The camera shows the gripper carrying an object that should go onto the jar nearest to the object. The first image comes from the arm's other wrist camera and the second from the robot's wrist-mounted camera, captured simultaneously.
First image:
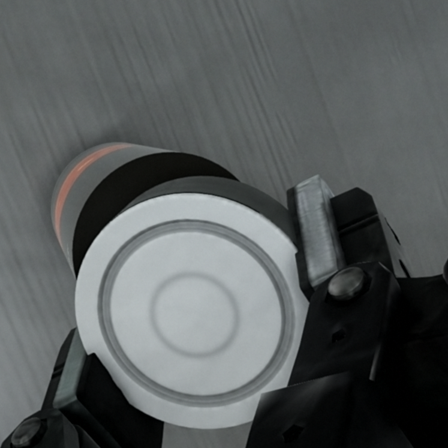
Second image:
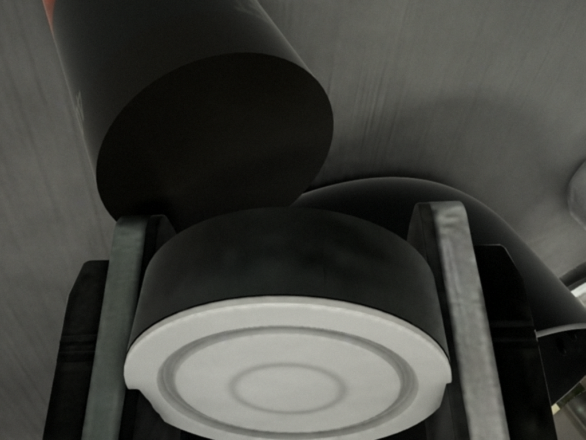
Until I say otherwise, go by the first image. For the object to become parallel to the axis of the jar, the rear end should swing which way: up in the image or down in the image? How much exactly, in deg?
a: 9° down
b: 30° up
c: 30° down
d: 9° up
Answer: d
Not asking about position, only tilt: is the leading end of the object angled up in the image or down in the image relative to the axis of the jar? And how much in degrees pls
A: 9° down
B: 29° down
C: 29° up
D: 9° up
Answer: D
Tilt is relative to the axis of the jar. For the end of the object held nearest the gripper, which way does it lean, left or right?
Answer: left
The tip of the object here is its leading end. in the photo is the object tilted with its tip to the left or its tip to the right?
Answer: right
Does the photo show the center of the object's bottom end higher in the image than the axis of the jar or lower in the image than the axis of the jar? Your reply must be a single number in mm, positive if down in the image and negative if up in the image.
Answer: +3.0
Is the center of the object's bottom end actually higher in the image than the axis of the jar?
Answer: no
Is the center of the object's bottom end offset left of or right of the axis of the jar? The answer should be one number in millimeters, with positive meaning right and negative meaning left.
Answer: +1.2
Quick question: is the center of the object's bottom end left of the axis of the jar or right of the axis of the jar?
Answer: right
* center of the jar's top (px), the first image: [171, 250]
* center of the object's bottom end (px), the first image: [207, 289]
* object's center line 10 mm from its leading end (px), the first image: [197, 309]
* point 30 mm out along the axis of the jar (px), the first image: [204, 275]
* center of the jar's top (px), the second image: [224, 163]
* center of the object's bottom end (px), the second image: [289, 304]
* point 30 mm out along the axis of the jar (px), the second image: [299, 308]
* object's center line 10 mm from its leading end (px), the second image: [287, 370]
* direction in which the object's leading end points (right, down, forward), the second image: [0.02, -0.75, 0.66]
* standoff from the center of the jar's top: 27.1 mm
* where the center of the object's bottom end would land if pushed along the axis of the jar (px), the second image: [224, 176]
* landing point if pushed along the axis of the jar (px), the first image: [177, 265]
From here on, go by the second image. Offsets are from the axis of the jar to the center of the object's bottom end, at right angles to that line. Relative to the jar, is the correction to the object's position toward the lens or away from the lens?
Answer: Toward the lens
